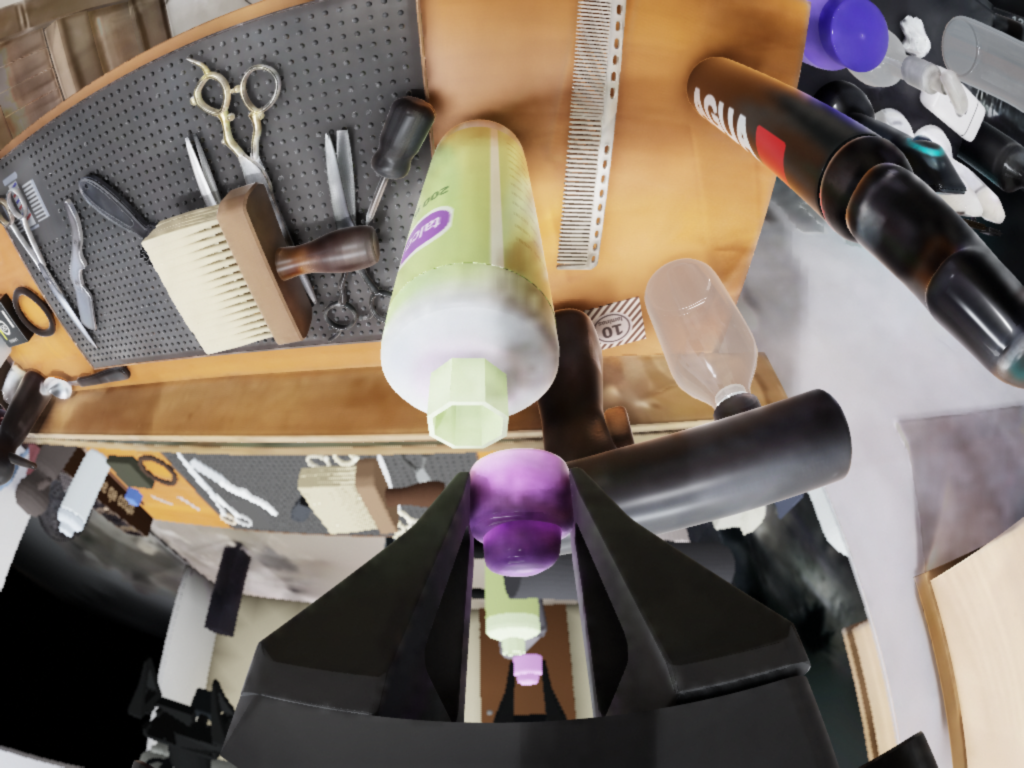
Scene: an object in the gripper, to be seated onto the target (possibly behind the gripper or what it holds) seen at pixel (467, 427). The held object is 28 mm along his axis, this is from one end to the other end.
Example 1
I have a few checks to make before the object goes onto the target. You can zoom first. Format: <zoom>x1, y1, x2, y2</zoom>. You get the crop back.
<zoom>420, 330, 680, 590</zoom>
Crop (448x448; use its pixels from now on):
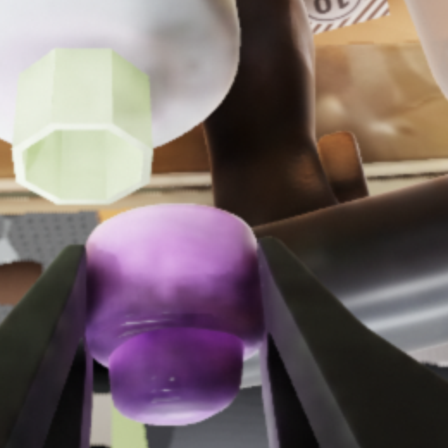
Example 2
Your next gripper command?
Move the object 13.4 mm to the left and 13.1 mm toward the viewer. Then push it straight on.
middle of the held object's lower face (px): x=170, y=245
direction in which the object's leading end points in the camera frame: [-0.04, -0.76, 0.65]
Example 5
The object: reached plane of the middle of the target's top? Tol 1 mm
no
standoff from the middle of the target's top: 6.4 mm
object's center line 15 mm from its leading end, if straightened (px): x=175, y=331
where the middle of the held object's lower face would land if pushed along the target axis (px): x=168, y=212
